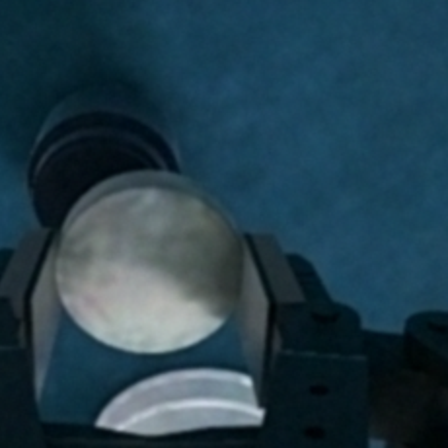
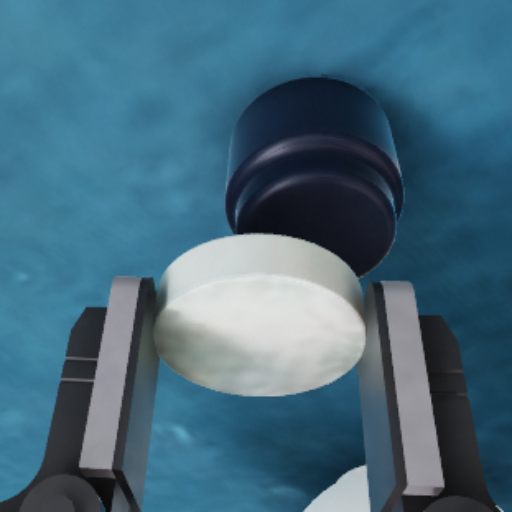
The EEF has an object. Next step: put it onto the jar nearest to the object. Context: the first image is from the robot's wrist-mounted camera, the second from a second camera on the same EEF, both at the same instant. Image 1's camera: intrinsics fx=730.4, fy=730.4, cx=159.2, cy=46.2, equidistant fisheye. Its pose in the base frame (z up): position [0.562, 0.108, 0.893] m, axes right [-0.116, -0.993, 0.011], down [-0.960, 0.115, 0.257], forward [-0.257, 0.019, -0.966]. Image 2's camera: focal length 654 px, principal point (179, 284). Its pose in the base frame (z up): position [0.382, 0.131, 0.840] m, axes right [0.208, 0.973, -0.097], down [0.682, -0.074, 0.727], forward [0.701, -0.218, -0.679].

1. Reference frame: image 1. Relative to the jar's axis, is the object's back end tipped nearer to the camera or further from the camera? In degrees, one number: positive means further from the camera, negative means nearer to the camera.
-4

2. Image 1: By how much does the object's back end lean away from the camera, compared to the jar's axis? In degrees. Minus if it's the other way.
-4

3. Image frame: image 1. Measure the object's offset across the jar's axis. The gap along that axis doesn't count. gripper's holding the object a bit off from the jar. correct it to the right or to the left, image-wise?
to the left

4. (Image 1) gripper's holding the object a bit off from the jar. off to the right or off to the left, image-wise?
to the right

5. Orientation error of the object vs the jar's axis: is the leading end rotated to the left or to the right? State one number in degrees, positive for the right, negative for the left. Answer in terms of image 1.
1

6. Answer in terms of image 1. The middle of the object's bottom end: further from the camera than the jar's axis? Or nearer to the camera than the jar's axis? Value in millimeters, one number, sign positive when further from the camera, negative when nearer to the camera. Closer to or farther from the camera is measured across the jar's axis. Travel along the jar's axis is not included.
1.1

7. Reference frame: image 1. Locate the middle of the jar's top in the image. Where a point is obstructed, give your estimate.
(100, 204)

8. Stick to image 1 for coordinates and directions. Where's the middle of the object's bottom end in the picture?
(149, 253)

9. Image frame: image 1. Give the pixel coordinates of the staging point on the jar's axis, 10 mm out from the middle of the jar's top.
(98, 223)

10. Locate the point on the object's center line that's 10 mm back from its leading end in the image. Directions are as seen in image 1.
(149, 275)

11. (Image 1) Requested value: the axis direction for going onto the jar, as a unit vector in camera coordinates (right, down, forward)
[-0.01, -0.26, 0.97]

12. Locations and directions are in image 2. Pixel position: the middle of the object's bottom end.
(257, 301)

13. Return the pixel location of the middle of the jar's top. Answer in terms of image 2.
(314, 239)

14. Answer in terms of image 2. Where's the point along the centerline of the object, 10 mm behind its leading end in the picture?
(257, 344)

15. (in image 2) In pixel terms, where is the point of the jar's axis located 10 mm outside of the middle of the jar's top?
(316, 272)

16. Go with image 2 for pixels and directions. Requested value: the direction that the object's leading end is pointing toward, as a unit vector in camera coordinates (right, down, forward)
[0.08, -0.78, 0.62]

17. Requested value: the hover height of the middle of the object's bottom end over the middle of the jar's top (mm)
20.1 mm

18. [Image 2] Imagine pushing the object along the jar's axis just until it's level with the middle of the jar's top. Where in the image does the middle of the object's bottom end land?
(259, 232)

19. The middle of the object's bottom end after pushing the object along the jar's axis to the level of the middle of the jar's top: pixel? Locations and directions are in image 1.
(150, 211)

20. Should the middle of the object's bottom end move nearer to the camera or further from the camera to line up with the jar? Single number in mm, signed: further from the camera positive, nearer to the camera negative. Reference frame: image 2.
2.5

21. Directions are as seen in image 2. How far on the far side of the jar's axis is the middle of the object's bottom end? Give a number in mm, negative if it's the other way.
-2.5
